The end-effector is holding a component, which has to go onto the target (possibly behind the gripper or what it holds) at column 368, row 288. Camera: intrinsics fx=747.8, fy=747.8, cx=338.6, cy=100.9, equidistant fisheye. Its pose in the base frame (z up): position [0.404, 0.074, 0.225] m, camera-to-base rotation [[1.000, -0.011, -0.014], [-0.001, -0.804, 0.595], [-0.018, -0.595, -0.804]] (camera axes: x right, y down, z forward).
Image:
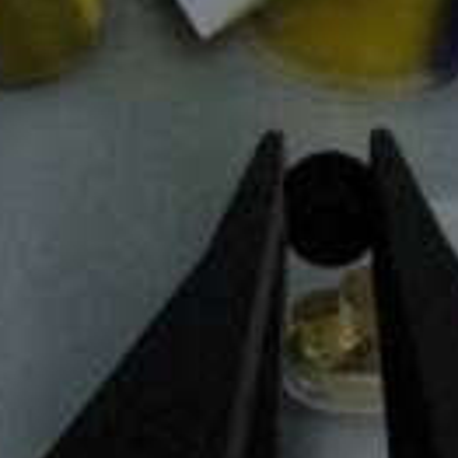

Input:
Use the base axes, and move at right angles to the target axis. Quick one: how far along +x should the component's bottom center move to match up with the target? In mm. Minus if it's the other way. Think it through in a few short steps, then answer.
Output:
Move right ≈ 6.9 mm, along [1.00, 0.00, 0.00]
Move farther from the camera ≈ 2.2 mm, along [0.00, 1.00, 0.00]
x: 6.9 × 1.0 + 2.2 × 0.0 = 6.9 mm
Final answer: +6.9
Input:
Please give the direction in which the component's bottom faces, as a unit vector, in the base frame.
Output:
[-0.01, -0.21, -0.98]
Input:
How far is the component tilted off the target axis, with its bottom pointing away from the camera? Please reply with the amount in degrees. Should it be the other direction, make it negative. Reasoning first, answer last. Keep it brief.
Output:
If it were straight, the component would be seen about 26° from end-on
It's seen about 39° from end-on
Its back end leans 39 - 26 = 13° farther from the camera, so its bottom points closer to the camera
Final answer: -13
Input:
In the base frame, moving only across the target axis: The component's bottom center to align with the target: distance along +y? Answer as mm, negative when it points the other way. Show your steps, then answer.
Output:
Move right ≈ 6.9 mm, along [1.00, 0.00, 0.00]
Move farther from the camera ≈ 2.2 mm, along [0.00, 1.00, 0.00]
y: 6.9 × 0.0 + 2.2 × 1.0 = 2.2 mm
Final answer: +2.2
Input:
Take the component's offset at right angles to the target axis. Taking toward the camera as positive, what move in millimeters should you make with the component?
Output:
-2.2 mm
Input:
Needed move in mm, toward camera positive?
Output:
-2.2 mm
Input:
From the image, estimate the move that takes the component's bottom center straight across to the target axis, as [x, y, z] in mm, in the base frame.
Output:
[6.9, 2.2, 0.0]
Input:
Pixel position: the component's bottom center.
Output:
(331, 234)
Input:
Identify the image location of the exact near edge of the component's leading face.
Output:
(330, 270)
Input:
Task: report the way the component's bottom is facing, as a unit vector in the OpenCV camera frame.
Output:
[0.01, 0.75, 0.66]
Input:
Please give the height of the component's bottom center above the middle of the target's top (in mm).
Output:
30.3 mm
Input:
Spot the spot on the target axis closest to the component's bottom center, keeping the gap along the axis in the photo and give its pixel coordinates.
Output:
(370, 223)
